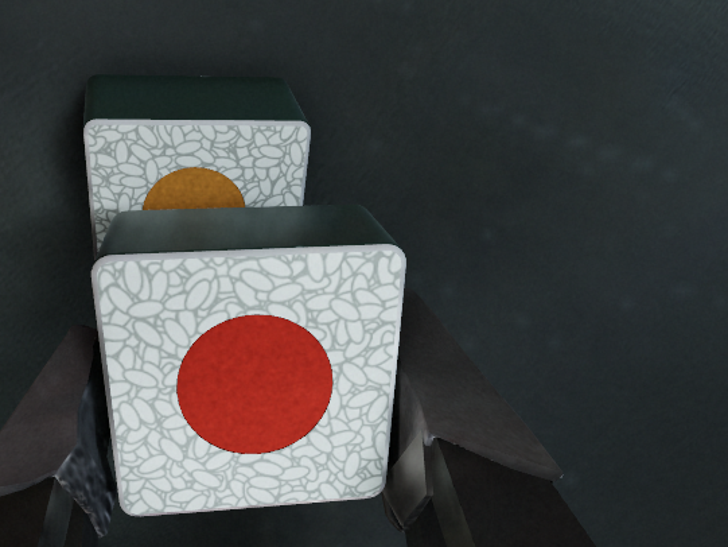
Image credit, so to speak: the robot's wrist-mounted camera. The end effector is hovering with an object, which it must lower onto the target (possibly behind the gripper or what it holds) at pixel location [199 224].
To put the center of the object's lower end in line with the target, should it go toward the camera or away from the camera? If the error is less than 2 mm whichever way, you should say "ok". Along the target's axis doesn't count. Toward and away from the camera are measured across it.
toward
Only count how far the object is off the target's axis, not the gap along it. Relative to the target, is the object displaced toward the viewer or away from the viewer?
Away from the viewer
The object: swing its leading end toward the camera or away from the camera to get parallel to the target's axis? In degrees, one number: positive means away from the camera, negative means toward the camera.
-15.9
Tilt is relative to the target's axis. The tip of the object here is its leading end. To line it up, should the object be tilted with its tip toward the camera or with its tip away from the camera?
Tilt it 15.9° with its tip toward the camera.
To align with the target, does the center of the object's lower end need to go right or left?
left
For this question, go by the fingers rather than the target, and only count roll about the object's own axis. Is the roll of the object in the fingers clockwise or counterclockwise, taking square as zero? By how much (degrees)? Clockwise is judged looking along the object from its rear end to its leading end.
clockwise, 1.0°
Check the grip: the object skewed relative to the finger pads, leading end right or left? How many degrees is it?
left, 1.4°
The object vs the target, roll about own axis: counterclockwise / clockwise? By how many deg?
counterclockwise, 3.0°
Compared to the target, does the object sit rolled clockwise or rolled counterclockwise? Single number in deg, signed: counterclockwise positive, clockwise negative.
3.0
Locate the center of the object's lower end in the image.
[245, 325]
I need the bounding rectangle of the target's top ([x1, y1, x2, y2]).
[80, 120, 315, 315]
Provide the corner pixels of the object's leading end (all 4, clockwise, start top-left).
[109, 209], [370, 202], [359, 425], [131, 435]
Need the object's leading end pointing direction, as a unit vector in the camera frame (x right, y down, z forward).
[-0.07, -0.40, 0.91]
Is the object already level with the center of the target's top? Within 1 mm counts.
no
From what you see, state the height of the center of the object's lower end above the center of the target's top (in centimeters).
2.39 cm
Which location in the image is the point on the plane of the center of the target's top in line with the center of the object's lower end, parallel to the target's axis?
[225, 244]
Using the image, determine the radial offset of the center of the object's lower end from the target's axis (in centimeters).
0.63 cm
